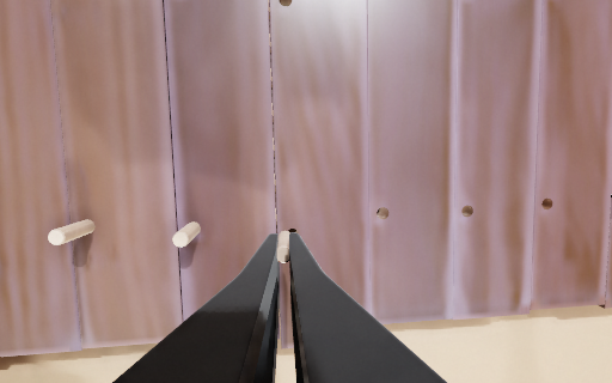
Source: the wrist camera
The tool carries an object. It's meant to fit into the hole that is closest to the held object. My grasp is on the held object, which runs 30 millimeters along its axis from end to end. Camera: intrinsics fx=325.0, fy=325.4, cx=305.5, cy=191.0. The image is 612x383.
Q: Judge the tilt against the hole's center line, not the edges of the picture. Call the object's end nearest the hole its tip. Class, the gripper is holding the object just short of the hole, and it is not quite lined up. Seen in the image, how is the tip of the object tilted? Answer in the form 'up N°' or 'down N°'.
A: down 2.7°
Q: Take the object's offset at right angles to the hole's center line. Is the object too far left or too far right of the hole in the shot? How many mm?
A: Left, 3.4 mm
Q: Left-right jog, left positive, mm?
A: -3.4 mm
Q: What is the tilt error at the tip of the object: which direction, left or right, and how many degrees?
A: Right, 3.5°
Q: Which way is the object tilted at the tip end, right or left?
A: Right
